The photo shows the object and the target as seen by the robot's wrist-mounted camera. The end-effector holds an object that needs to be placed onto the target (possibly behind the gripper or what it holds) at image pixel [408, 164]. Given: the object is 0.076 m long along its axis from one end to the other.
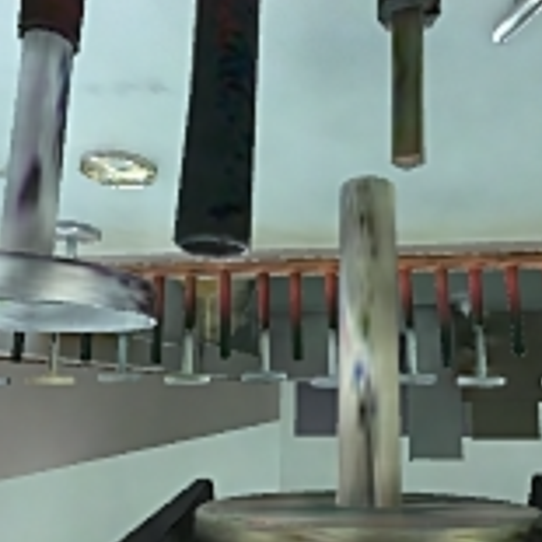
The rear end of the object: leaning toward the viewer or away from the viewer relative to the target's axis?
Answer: toward

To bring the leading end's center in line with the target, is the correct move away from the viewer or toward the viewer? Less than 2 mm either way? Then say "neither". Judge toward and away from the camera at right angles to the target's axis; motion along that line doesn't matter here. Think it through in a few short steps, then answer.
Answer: Leading end at [368, 189], target at [408, 164]
Gap along the axis ≈ 8.3 mm
Pushed straight on, it lands at [367, 154]
Its miss has a component of 11.2 px toward the viewer
Scale that way ≈ 1.85 px/mm
Offset = 11.2 / 1.85 = 6.1 mm
=> away

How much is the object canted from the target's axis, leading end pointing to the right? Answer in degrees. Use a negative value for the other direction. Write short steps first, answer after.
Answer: Leading end at [368, 189]
50 mm back along its center line: [368, 416]
If it were straight, that would be at [371, 416]
The difference has a component of 1.7 px to the left
At about 4.9 px/mm, that's 1.7 / 4.9 = 0.3 mm
Its rear end leans asin(0.3 / 50) = 0° that way
=> 0
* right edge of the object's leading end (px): [395, 188]
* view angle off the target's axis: 66 deg
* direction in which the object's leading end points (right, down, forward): [0.01, -0.96, 0.27]
